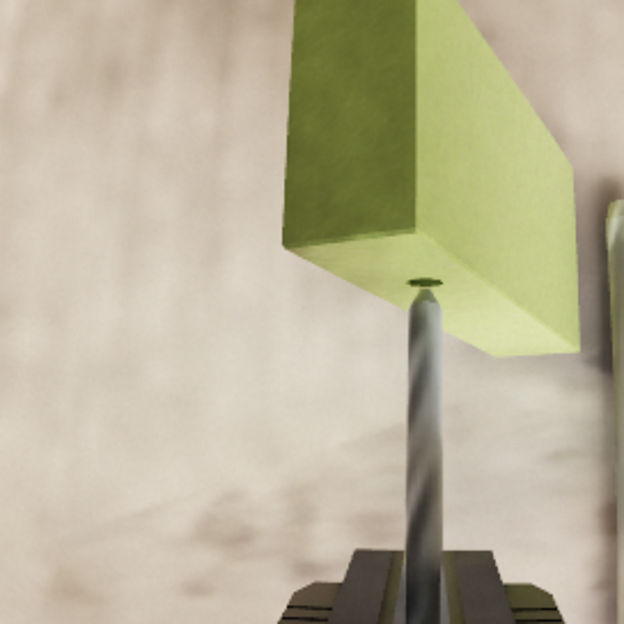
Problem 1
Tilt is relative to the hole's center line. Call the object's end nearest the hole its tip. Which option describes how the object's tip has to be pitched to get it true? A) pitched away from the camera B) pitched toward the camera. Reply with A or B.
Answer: B
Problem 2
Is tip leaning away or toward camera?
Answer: away
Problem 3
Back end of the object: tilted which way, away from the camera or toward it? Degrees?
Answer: Toward the camera, 15°
